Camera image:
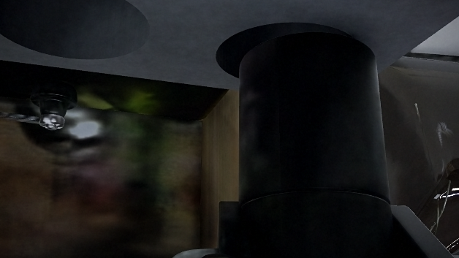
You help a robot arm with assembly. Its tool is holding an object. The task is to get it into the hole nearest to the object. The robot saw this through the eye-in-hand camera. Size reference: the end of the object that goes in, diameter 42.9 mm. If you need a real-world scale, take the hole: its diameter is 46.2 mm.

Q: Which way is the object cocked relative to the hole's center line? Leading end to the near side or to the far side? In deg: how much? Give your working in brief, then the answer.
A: If it were straight, the object would be seen about 66° from end-on
It's seen about 62° from end-on
Its rear end leans 66 - 62 = 4° to the near side, so its leading end points to the far side
Answer: far side, 4°
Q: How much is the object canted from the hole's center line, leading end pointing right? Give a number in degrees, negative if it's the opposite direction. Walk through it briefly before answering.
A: Leading end at (306, 67)
50 mm back along its center line: (314, 222)
If it were straight, that would be at (312, 224)
The difference has a component of 1.4 px right
At about 3.52 px/mm, that's 1.4 / 3.52 = 0.4 mm
Its rear end leans asin(0.4 / 50) = 0° that way
Answer: 0
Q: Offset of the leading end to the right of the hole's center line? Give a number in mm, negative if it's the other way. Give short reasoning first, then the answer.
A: Leading end at (306, 67), hole at (287, 57)
Gap along the axis ≈ 3.9 mm
Pushed straight in, it lands at (306, 55)
Its miss has a component of 18.9 px right
Scale that way ≈ 3.13 px/mm
Offset = 18.9 / 3.13 = 6.0 mm
Answer: 6.0
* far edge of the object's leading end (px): (306, 95)
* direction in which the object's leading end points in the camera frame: [0.01, -0.92, 0.38]
